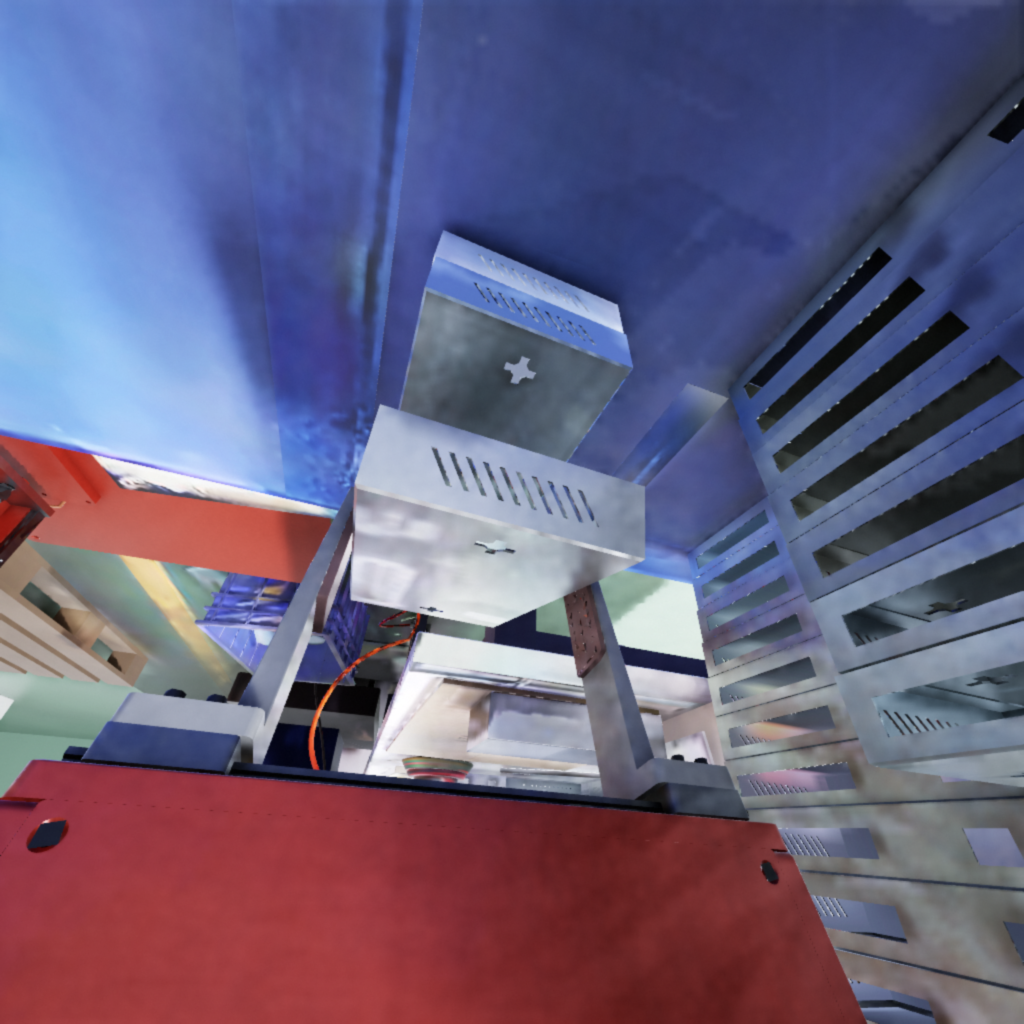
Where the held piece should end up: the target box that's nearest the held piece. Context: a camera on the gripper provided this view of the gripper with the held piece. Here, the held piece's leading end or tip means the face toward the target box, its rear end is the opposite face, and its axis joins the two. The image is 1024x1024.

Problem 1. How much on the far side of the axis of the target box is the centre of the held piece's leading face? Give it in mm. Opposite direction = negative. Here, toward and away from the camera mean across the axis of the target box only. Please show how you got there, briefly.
Leading end at (463, 531), target box at (476, 461)
Gap along the axis ≈ 45.3 mm
Pushed straight on, it lands at (473, 464)
Its miss has a component of 3.5 px to the far side
Scale that way ≈ 1.26 px/mm
Offset = 3.5 / 1.26 = 2.8 mm
Answer: 2.8

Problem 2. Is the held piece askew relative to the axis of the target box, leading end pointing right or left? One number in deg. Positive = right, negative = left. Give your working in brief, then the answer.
Leading end at (463, 531)
20 mm back along its center line: (456, 570)
If it were straight, that would be at (458, 566)
The difference has a component of 2.0 px left
At about 2.16 px/mm, that's 2.0 / 2.16 = 0.9 mm
Its rear end leans asin(0.9 / 20) = 3° that way, so its leading end points right
Answer: 3

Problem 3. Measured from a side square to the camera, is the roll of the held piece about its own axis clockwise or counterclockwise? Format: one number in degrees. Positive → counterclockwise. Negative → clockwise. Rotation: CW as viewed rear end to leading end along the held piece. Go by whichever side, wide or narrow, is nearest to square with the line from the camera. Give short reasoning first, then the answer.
Across its leading end, its midline runs from (367, 507) to (549, 552)
Square to the camera, that would run from (368, 513) to (554, 547)
So it's rolled about 10° clockwise
Answer: -10

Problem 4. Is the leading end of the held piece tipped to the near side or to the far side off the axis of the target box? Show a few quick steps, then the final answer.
Leading end at (463, 531)
20 mm back along its center line: (456, 570)
If it were straight, that would be at (458, 566)
The difference has a component of 4.7 px to the far side
At about 1.07 px/mm, that's 4.7 / 1.07 = 4.4 mm
Its rear end leans asin(4.4 / 20) = 13° that way, so its leading end points to the near side
Answer: near side
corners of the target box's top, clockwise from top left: (423, 286), (634, 368), (504, 553), (373, 521)
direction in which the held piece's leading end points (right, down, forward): [0.13, -0.90, 0.42]
